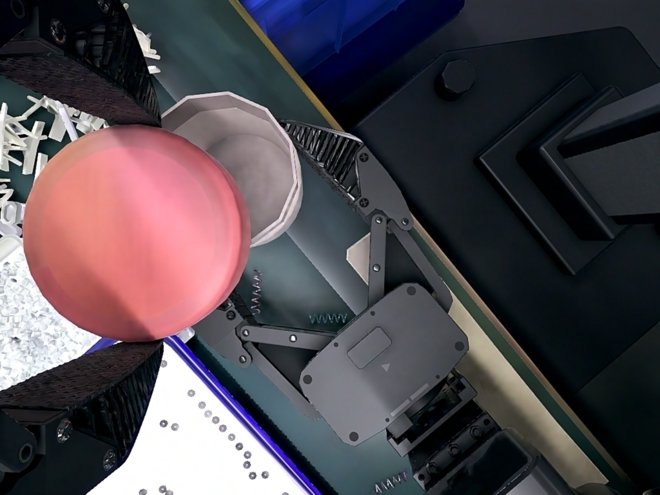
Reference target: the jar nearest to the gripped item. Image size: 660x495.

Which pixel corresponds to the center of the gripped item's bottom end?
[155, 233]
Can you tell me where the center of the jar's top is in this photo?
[217, 171]
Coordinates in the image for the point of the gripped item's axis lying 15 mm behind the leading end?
[141, 233]
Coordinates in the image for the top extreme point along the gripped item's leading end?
[154, 136]
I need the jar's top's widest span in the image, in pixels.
160
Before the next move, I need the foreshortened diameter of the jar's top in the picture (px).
155
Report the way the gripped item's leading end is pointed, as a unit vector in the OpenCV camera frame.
[-0.01, -0.03, 1.00]
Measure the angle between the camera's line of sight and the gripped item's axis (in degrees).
19
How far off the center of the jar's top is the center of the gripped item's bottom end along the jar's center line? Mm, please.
Unclear from nearly end-on: roughly 4 to 28 mm. A look from the side would help.
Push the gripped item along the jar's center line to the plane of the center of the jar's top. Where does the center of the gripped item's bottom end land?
[169, 233]
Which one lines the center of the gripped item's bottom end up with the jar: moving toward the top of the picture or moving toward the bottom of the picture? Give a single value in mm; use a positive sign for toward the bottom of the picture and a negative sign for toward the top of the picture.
-28.5
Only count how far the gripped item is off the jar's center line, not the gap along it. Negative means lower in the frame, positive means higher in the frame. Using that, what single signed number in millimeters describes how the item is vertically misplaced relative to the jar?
-28.5 mm
